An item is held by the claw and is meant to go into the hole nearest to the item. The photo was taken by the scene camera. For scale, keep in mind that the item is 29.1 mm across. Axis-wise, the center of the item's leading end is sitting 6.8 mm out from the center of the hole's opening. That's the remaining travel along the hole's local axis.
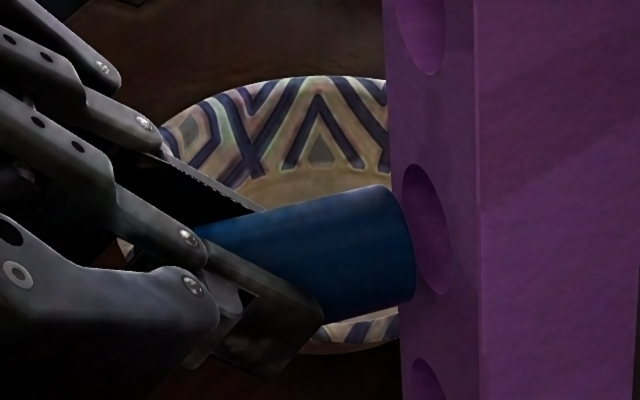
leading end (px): (395, 243)
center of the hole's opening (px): (426, 229)
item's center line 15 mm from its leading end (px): (335, 257)
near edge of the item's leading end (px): (413, 239)
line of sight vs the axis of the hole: 72°
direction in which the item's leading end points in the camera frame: [0.95, -0.22, 0.23]
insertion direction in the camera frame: [0.95, -0.21, 0.23]
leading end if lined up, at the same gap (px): (399, 235)
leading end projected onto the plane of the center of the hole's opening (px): (422, 236)
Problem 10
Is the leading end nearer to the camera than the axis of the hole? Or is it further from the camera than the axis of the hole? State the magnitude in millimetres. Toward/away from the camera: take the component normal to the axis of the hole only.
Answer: 4.5 mm further
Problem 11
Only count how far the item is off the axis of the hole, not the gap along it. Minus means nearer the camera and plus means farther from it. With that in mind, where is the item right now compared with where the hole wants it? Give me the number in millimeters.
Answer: +4.5 mm
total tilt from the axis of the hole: 1°
